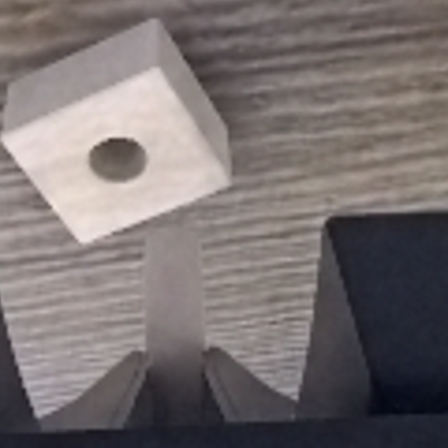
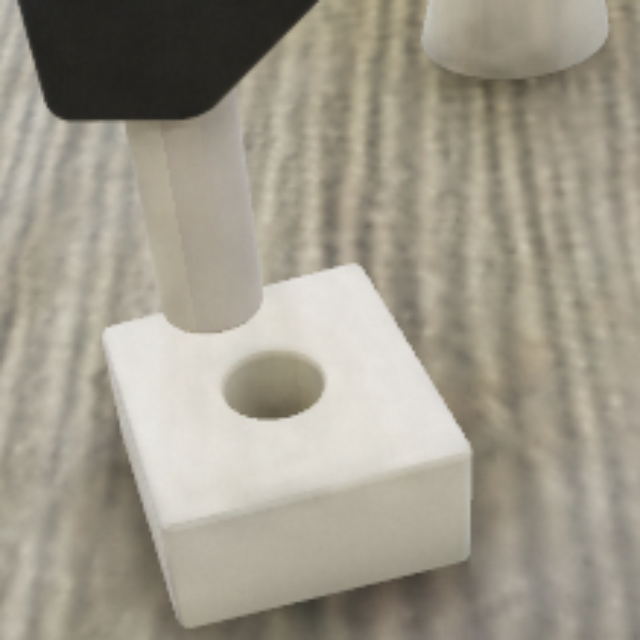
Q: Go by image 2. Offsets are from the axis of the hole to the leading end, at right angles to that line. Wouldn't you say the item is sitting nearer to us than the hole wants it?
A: Yes
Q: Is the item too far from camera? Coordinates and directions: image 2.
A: No
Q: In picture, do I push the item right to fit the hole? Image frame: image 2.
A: Yes
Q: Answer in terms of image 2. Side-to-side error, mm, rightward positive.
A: -4.5 mm
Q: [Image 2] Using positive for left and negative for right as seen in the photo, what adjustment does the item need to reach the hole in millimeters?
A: -4.5 mm
